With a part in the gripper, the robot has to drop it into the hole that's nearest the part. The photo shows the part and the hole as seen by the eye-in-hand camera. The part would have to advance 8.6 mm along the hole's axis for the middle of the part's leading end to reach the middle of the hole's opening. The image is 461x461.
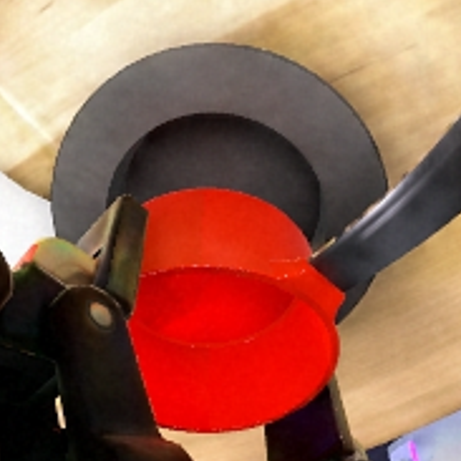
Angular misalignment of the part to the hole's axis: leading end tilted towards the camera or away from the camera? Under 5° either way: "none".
Towards

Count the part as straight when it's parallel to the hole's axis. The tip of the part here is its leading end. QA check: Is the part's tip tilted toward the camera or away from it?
The tip is tilted 11° toward the camera.

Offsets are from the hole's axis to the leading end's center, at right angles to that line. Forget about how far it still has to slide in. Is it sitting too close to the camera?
No

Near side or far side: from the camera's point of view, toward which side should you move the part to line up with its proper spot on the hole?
Near side

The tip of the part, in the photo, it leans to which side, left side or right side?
left

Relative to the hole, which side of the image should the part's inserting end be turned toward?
Right

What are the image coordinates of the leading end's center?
(206, 278)

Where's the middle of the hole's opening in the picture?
(213, 225)

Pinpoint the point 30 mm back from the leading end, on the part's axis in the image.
(205, 362)

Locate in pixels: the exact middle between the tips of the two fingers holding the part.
(211, 296)

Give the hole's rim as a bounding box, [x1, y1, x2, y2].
[106, 112, 327, 320]

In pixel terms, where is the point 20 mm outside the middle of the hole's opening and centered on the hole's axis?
(203, 255)

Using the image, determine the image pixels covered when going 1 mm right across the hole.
3.5

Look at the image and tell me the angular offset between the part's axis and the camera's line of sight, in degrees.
41°

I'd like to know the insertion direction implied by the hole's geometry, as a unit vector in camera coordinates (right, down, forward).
[0.15, -0.34, 0.93]

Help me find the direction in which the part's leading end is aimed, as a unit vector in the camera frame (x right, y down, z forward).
[0.02, -0.54, 0.84]

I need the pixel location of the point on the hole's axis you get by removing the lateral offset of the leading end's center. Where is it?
(209, 237)

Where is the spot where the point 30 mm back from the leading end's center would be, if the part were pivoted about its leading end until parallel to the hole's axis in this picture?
(188, 341)

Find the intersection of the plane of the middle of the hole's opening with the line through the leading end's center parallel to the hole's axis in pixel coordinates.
(210, 264)
